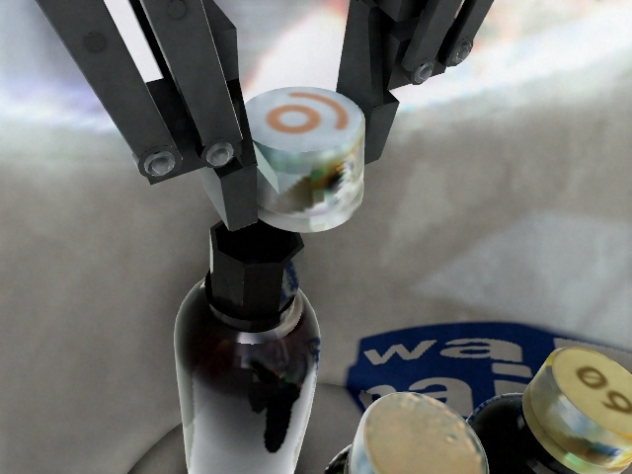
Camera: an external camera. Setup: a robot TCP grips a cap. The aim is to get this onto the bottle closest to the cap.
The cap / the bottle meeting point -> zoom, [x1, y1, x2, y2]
[120, 0, 430, 310]
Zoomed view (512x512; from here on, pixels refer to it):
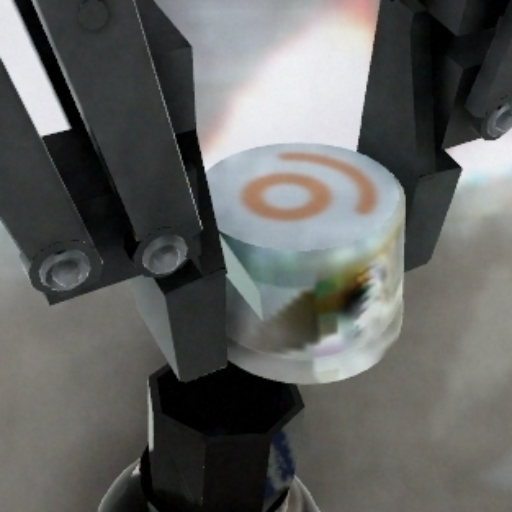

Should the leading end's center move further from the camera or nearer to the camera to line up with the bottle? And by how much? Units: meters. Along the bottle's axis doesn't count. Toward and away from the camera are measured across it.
Nearer, 0.001 m

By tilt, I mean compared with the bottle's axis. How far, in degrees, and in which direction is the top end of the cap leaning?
7° to the left

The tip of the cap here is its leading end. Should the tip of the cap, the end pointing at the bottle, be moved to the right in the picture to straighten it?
No

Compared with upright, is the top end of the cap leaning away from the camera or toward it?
toward

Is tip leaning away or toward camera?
away

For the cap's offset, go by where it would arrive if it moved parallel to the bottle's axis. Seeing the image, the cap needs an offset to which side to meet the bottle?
The left

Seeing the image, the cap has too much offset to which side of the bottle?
The right
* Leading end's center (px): (301, 312)
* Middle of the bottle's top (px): (227, 391)
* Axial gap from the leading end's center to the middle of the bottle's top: 0.016 m
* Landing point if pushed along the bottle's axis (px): (290, 392)
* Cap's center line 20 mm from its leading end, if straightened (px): (318, 189)
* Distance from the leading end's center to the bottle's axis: 0.011 m
